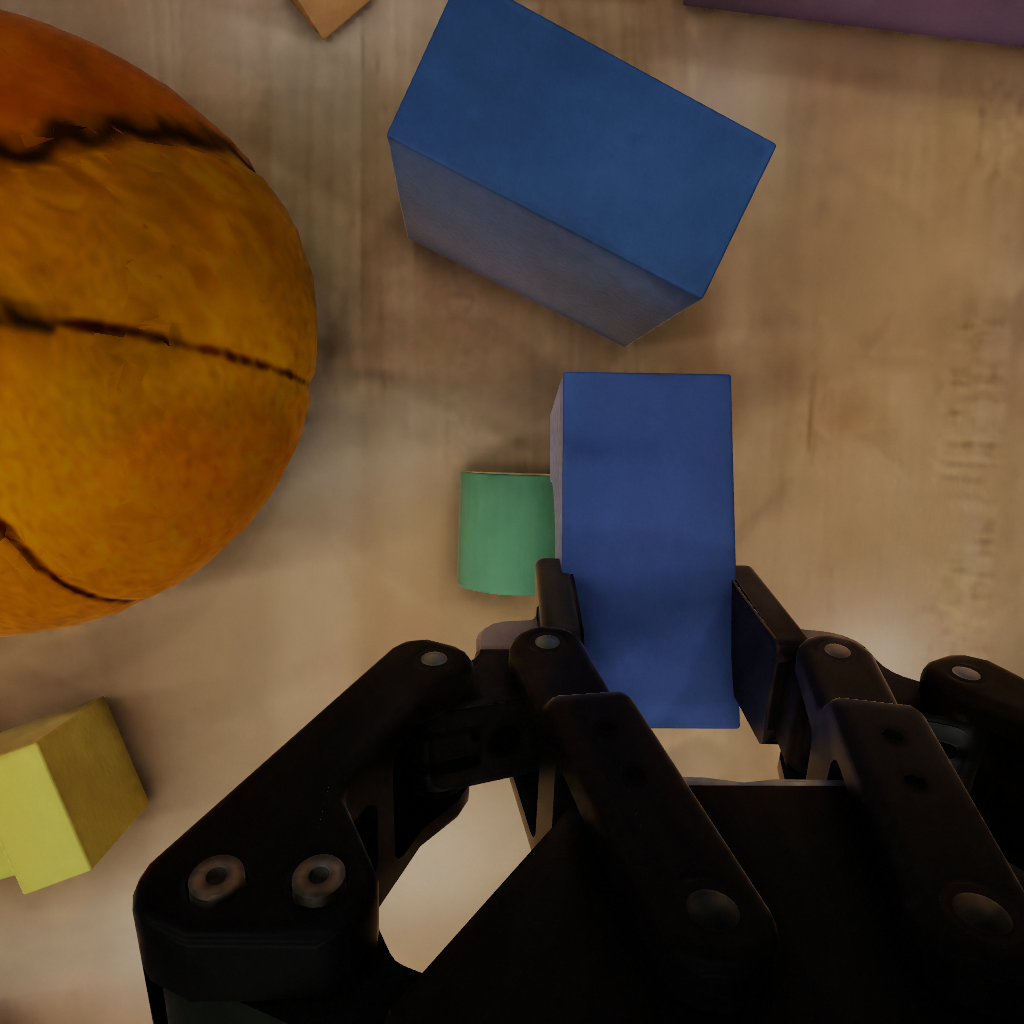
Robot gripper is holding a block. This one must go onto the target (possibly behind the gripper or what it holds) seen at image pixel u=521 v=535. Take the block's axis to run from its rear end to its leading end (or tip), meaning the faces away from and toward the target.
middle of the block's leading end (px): [619, 554]
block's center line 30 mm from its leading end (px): [642, 548]
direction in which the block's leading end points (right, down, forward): [-0.03, 0.11, 0.99]
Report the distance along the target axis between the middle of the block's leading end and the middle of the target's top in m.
Unclear from nearly end-on: roughly 0.0180 to 0.0400 m. A side view would help.
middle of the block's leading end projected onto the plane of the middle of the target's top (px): [600, 543]
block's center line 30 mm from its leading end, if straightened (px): [649, 573]
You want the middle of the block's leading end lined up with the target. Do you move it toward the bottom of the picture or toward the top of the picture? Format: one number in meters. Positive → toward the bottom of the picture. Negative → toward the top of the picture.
-0.0023
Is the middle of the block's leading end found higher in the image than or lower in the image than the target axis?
lower
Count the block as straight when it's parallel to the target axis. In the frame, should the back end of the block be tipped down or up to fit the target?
down
